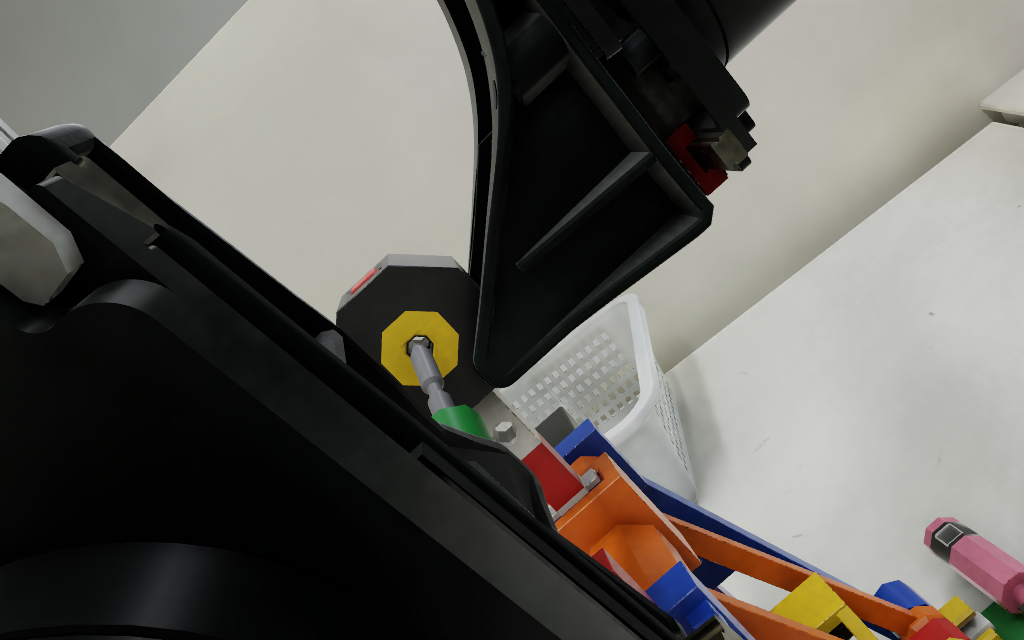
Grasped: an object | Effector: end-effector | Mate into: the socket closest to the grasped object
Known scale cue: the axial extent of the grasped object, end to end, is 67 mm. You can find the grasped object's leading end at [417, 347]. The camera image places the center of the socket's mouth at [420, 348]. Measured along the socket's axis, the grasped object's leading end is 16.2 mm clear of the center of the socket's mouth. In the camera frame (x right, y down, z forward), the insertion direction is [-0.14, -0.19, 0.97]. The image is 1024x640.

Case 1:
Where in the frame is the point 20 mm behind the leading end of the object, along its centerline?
[436, 394]
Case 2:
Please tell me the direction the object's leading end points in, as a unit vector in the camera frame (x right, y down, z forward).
[-0.33, -0.56, 0.76]
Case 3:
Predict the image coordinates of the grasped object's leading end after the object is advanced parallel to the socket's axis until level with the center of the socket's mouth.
[415, 335]
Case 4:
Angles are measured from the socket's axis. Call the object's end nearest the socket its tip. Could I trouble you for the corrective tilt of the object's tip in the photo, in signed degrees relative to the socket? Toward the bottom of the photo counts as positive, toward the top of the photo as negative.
+24°
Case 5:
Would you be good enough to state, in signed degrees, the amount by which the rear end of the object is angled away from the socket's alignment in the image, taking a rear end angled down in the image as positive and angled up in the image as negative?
+24°
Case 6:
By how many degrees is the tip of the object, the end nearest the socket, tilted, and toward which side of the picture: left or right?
12° to the left
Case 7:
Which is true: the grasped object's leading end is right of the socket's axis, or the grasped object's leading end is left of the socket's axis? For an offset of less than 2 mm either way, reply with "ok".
ok
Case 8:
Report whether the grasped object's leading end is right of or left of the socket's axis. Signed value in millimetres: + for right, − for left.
-1.2
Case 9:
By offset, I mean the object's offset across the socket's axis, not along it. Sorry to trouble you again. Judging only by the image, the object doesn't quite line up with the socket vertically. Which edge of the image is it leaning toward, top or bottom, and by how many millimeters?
Top, 4.0 mm
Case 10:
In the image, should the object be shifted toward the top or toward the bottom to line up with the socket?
Toward the bottom
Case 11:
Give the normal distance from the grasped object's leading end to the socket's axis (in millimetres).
4.1
